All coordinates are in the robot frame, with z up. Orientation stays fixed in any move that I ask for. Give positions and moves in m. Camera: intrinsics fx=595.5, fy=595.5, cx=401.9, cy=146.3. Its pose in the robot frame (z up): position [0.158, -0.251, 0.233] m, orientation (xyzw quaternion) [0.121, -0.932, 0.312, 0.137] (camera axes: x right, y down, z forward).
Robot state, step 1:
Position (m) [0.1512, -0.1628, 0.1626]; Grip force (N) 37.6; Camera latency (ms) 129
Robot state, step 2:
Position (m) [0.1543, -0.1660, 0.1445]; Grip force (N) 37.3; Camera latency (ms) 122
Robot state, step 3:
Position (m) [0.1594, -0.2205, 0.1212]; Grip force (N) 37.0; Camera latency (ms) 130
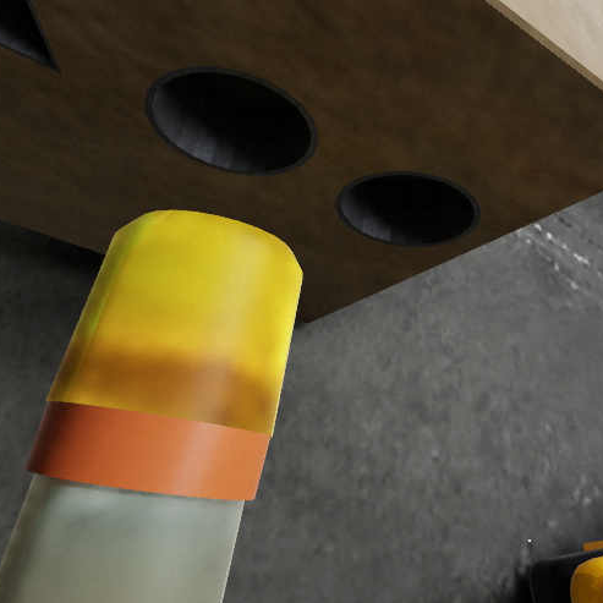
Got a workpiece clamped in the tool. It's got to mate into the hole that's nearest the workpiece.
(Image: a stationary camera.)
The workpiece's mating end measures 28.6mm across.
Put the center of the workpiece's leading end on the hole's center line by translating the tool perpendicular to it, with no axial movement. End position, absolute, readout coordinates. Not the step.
[0.1626, -0.2203, 0.1148]
